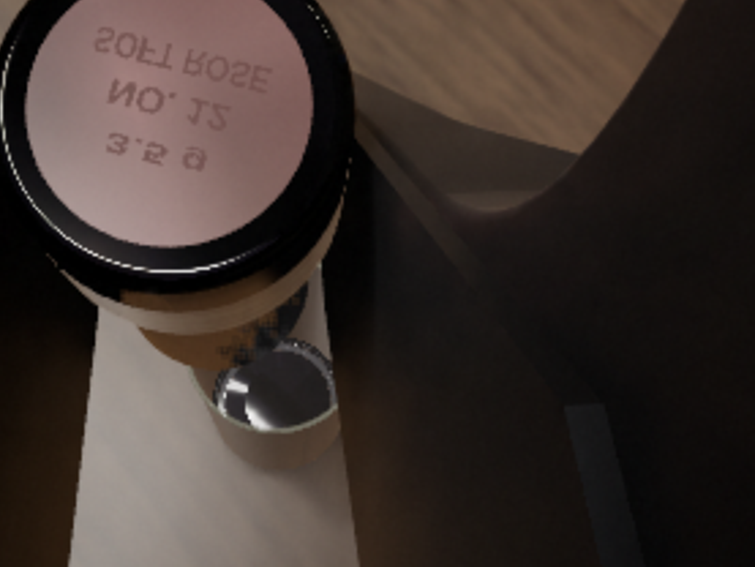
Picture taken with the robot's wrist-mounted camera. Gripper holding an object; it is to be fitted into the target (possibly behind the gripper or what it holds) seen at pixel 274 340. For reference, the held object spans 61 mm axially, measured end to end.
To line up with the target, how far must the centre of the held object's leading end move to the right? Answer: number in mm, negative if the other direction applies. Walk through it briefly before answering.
Leading end at (216, 277), target at (274, 340)
Gap along the axis ≈ 28.9 mm
Pushed straight in, it lands at (228, 330)
Its miss has a component of 46.0 px to the left
Scale that way ≈ 9.68 px/mm
Offset = 46.0 / 9.68 = 4.8 mm
So: 4.8
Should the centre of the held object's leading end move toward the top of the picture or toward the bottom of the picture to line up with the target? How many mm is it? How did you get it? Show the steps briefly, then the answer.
Leading end at (216, 277), target at (274, 340)
Gap along the axis ≈ 28.9 mm
Pushed straight in, it lands at (228, 330)
Its miss has a component of 10.6 px toward the top of the picture
Scale that way ≈ 9.63 px/mm
Offset = 10.6 / 9.63 = 1.1 mm
So: Down, 1.1 mm
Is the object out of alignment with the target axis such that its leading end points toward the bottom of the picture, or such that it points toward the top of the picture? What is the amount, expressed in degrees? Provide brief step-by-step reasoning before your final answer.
Leading end at (216, 277)
50 mm back along its center line: (181, 151)
If it were straight, that would be at (176, 111)
The difference has a component of 40.0 px toward the bottom of the picture
At about 17.17 px/mm, that's 40.0 / 17.17 = 2.3 mm
Its rear end leans asin(2.3 / 50) = 3° that way, so its leading end points toward the top of the picture
So: Up, 3°
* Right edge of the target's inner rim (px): (361, 340)
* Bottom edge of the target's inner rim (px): (275, 428)
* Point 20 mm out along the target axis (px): (272, 308)
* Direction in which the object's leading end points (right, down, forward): [0.01, 0.21, 0.98]
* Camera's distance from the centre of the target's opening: 16.8 cm
